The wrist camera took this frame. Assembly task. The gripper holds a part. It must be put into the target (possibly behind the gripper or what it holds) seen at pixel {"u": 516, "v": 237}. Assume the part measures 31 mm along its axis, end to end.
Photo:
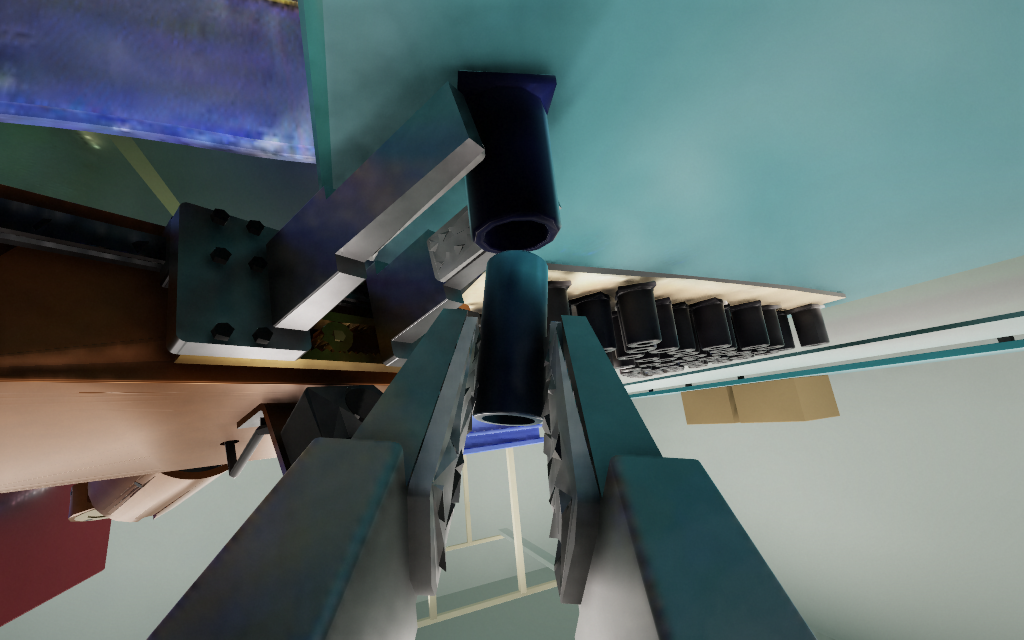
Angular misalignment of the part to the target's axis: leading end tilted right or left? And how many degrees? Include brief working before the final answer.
Leading end at [517, 266]
30 mm back along its center line: [508, 414]
If it were straight, that would be at [534, 416]
The difference has a component of 24.0 px left
At about 5.57 px/mm, that's 24.0 / 5.57 = 4.3 mm
Its tail end leans asin(4.3 / 30) = 8° that way, so its leading end points right
Answer: 8° right

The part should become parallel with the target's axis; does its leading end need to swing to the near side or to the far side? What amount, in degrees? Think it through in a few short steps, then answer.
If it were straight, the part would be seen about 68° from end-on
It's seen about 58° from end-on
Its tail end leans 68 - 58 = 10° to the near side, so its leading end points to the far side
Answer: 10° to the near side

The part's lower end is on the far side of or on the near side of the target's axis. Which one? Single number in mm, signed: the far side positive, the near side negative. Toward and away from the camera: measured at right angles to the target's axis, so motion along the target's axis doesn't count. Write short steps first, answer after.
Leading end at [517, 266], target at [516, 237]
Gap along the axis ≈ 7.0 mm
Pushed straight in, it lands at [513, 235]
Its miss has a component of 2.3 px to the near side
Scale that way ≈ 2.14 px/mm
Offset = 2.3 / 2.14 = 1.1 mm
Answer: -1.1
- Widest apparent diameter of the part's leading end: 62 px
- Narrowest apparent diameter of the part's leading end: 33 px
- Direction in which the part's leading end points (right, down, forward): [0.06, -0.91, 0.41]
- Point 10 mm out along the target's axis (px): [521, 281]
